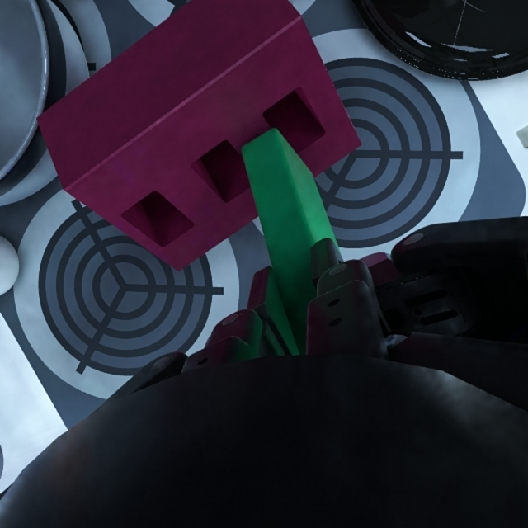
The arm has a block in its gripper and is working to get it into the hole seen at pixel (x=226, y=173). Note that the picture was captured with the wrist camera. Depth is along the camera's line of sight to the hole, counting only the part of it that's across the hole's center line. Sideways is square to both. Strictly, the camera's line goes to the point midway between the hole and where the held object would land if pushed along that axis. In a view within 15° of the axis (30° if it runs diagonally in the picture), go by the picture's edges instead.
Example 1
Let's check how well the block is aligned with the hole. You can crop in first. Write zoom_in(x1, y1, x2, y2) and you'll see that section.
zoom_in(130, 0, 420, 290)
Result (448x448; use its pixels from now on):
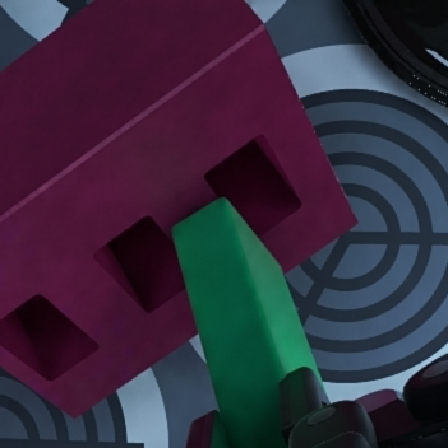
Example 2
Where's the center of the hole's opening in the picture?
(148, 267)
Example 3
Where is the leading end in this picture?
(226, 246)
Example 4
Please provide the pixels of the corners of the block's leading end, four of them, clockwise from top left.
(167, 226), (223, 192), (281, 265), (229, 295)
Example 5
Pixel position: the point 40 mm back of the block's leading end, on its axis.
(267, 374)
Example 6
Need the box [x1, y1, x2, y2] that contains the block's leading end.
[167, 192, 281, 295]
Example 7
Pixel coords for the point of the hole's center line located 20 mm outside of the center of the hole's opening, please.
(183, 326)
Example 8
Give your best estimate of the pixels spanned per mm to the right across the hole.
4.2
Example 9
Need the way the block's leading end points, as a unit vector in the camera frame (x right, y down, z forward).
[-0.20, -0.76, 0.61]
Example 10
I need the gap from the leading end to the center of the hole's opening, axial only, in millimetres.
6.3 mm
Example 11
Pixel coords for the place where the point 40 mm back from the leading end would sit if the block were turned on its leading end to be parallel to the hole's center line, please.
(309, 371)
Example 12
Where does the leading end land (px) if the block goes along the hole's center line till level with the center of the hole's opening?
(215, 229)
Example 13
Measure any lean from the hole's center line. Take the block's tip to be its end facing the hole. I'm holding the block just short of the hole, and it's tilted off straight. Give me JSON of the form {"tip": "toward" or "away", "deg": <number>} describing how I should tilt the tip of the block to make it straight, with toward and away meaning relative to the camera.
{"tip": "toward", "deg": 9}
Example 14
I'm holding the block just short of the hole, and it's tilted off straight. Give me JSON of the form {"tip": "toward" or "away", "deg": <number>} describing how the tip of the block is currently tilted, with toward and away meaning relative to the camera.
{"tip": "away", "deg": 9}
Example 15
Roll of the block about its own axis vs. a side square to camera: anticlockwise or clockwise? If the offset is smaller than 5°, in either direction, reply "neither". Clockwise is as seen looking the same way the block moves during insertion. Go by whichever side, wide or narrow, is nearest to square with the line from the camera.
Anticlockwise
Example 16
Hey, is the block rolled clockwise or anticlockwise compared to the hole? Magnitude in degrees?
Anticlockwise, 5°
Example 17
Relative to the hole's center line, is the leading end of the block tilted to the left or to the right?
Right
